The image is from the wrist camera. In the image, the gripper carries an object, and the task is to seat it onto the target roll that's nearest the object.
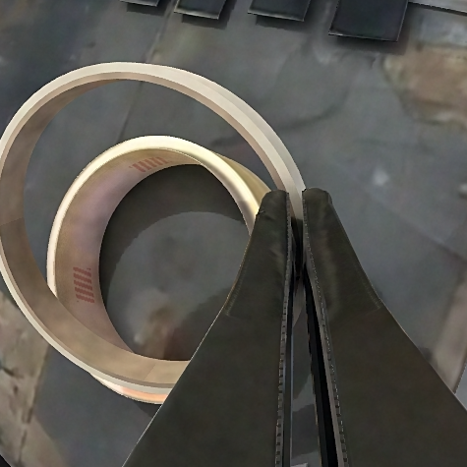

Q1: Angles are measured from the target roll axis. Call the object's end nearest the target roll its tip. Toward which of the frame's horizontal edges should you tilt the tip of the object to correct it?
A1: Toward the bottom edge
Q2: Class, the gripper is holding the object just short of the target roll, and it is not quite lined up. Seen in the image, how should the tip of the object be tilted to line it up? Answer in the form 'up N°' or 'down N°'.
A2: down 21°
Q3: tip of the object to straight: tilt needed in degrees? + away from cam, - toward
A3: -14°
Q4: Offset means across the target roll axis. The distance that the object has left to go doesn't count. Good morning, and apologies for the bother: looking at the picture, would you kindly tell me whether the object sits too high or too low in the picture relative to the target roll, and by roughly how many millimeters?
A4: Too high, by 11 mm
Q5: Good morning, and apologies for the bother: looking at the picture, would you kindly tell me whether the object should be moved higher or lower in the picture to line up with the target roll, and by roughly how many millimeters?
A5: Lower, by 11 mm
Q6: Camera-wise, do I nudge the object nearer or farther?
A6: farther
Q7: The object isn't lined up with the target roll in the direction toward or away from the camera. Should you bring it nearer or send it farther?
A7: Farther
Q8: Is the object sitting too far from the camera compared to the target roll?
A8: No
